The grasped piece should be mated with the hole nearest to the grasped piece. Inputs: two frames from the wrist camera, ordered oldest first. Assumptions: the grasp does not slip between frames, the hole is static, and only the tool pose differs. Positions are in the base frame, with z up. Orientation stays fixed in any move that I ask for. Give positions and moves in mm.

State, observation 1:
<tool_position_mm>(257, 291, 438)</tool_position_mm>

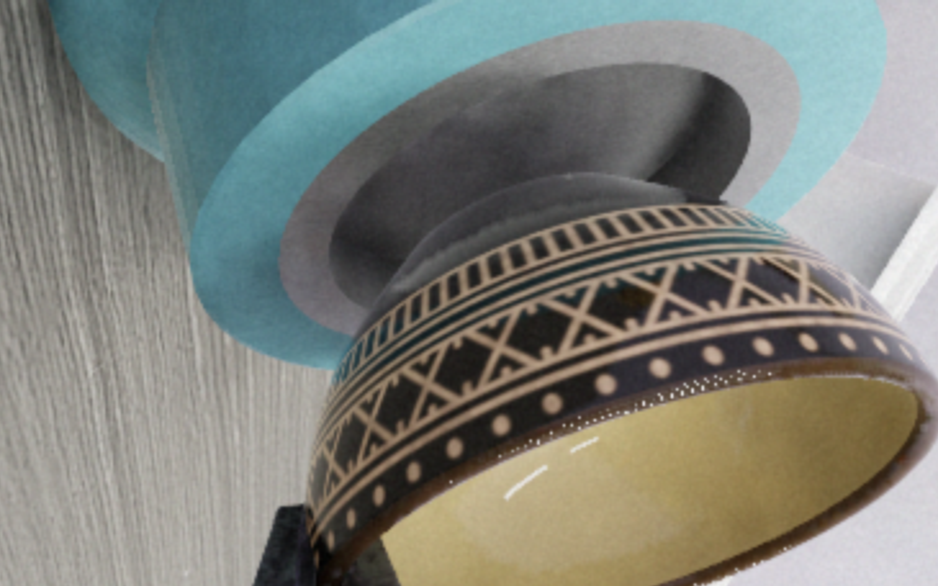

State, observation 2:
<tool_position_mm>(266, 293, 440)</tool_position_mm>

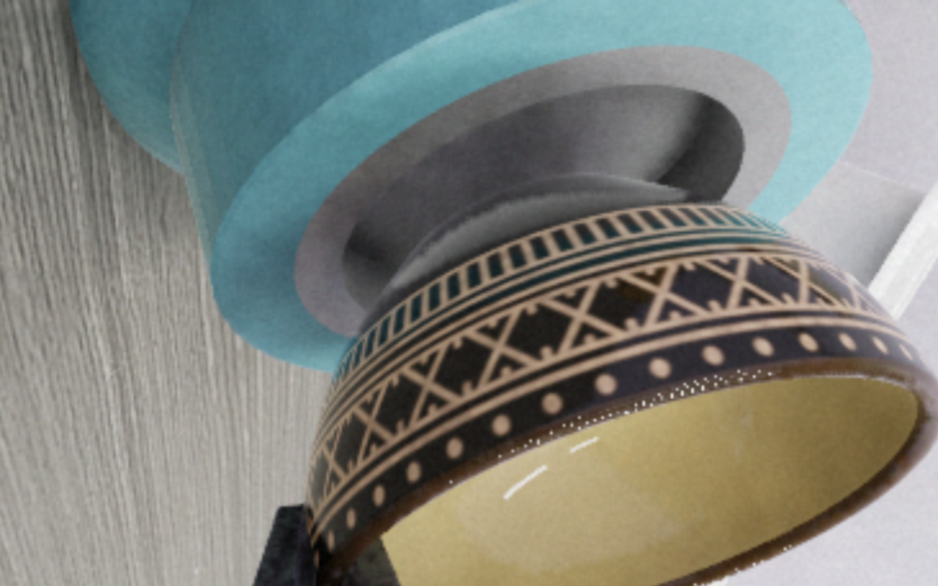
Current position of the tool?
(266, 293, 440)
